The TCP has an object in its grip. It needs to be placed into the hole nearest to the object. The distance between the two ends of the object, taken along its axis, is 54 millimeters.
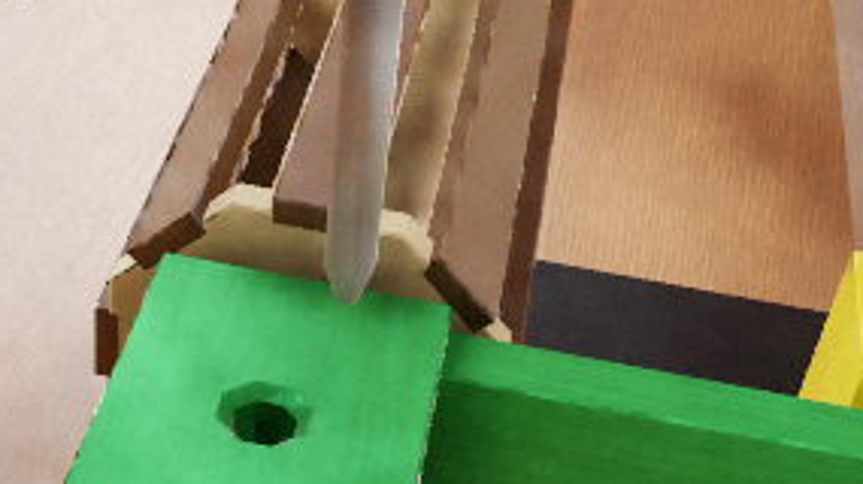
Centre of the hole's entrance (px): [264, 413]
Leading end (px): [346, 301]
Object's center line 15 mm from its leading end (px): [360, 149]
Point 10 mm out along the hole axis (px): [273, 322]
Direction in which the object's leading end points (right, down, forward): [-0.06, 0.75, 0.65]
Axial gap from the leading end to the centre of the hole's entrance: 8.9 mm
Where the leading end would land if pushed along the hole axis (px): [335, 381]

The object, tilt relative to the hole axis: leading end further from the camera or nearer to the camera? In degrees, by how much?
Nearer, 1 degree

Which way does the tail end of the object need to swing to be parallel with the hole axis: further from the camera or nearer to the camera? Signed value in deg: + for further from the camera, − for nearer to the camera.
-1

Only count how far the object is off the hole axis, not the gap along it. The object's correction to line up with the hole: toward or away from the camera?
Toward

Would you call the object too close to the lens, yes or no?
No

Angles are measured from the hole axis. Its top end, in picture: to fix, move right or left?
right
